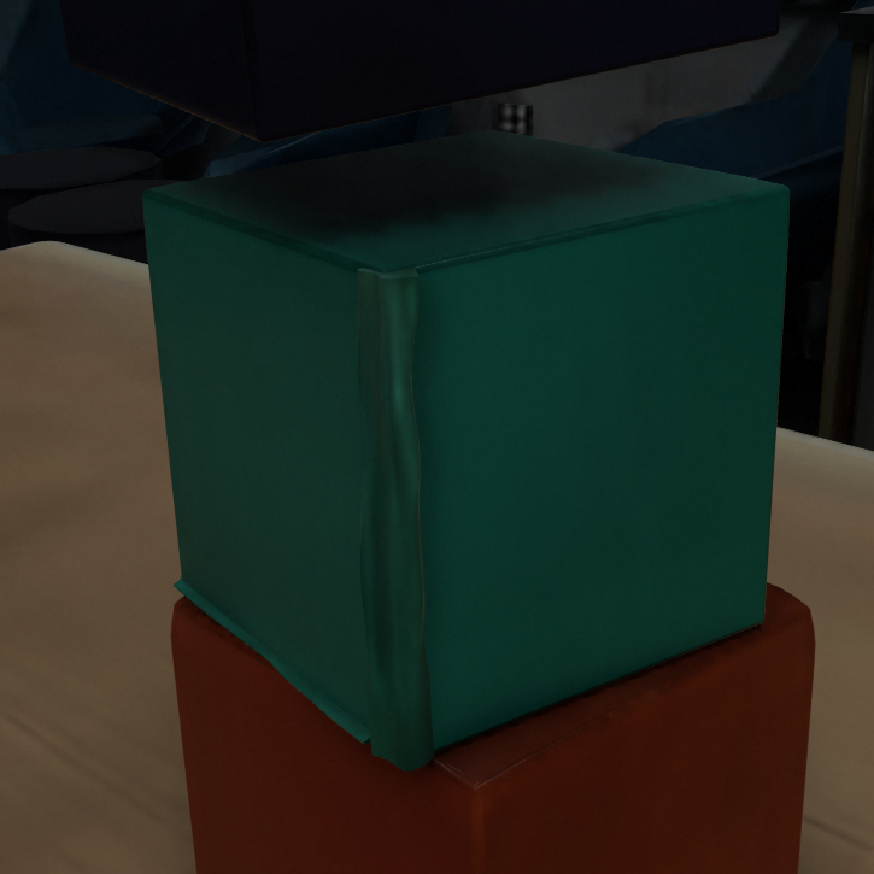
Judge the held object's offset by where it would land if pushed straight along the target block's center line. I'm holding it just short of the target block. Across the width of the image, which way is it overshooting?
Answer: To the left.
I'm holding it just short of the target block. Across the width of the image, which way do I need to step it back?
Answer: To the right.
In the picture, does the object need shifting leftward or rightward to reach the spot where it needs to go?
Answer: It needs shifting rightward.
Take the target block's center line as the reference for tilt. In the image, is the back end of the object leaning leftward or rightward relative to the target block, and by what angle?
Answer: Leftward, 2°
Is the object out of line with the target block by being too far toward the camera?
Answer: No
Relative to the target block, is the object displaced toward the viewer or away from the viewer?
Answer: Away from the viewer
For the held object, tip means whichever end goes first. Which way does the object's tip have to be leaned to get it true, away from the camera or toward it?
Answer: Toward
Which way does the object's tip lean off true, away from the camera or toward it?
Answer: Away
